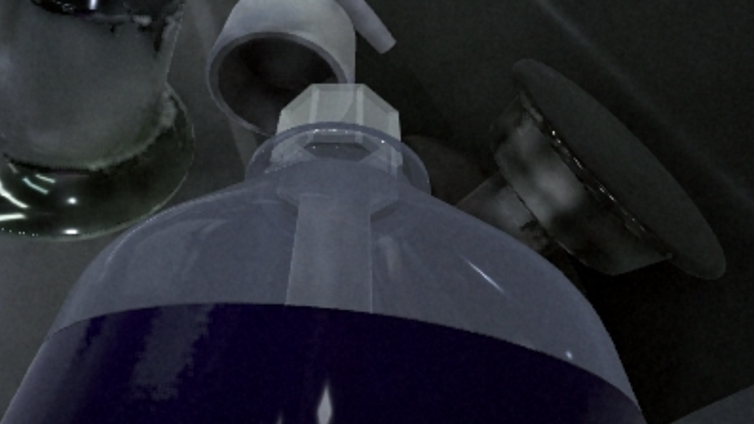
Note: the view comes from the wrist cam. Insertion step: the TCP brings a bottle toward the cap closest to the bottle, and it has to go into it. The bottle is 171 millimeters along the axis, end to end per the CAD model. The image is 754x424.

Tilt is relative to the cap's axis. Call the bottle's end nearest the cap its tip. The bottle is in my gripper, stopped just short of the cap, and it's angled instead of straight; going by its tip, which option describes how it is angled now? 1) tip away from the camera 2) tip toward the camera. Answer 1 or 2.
1

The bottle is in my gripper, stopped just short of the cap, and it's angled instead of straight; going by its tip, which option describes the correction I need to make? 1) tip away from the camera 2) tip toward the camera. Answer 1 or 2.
2

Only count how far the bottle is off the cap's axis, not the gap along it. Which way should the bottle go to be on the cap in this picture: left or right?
left

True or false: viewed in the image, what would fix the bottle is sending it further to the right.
False

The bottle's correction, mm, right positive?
-10.5 mm
